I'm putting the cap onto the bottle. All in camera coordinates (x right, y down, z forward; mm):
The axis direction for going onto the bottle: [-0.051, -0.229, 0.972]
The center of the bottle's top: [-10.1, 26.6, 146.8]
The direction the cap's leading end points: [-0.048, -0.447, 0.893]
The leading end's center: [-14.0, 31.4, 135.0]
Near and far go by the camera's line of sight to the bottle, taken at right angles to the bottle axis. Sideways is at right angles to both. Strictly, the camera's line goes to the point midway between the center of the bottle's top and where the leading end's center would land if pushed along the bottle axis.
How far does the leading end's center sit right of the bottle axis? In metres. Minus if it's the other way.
-0.0043
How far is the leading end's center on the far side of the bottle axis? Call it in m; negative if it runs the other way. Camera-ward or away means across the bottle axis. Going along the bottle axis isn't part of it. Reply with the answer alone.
0.0024
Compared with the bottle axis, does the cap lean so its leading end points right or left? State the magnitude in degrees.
left, 1.0°
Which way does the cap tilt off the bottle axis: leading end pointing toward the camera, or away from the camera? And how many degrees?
toward, 13.3°
